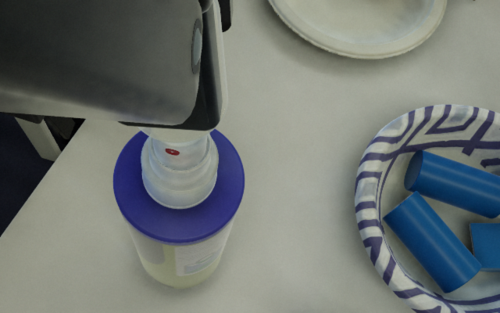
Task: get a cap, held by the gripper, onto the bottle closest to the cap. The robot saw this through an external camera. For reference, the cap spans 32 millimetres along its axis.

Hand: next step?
Tilt the cap's back end 5° right and 7° towards the camera, pivoting on its lower end. Shift the cap 6.3 mm away from the camera. Then push it straight on.
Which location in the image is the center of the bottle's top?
(179, 119)
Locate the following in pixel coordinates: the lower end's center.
(178, 100)
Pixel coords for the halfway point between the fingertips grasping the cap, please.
(174, 65)
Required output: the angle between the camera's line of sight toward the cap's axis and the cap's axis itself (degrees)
34°
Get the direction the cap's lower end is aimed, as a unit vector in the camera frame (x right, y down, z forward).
[-0.03, 0.47, 0.88]
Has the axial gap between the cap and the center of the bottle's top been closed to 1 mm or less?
No
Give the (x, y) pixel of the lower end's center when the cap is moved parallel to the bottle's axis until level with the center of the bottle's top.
(179, 139)
